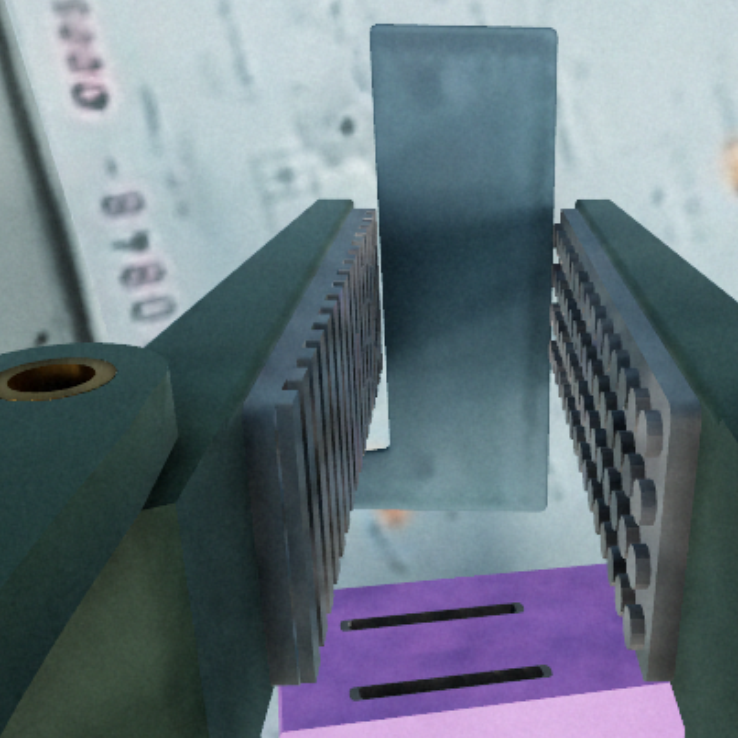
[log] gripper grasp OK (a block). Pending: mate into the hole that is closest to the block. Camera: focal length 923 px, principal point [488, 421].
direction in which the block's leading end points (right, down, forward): [-0.04, 0.94, 0.34]
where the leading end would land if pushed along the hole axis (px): [442, 688]

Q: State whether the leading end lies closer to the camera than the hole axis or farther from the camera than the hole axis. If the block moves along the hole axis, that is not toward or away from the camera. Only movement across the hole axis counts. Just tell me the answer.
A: closer

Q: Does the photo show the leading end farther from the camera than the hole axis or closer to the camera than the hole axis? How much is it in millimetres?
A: closer, 1.6 mm

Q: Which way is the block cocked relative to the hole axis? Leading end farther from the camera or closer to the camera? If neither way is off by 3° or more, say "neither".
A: closer

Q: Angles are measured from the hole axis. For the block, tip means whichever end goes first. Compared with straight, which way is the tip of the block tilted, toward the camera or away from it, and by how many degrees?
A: Toward the camera, 4°
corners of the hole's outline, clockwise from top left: [358, 687], [539, 665], [544, 677], [360, 699]

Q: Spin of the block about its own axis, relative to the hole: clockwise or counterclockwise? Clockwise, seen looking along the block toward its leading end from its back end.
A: clockwise

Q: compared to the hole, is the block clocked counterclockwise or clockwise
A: clockwise
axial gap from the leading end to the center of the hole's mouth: 32.7 mm
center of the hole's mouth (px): [452, 682]

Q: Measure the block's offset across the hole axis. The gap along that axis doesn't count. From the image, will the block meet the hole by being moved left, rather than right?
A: No

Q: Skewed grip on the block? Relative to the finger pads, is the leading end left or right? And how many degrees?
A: left, 2°
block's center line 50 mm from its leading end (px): [457, 153]
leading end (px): [447, 510]
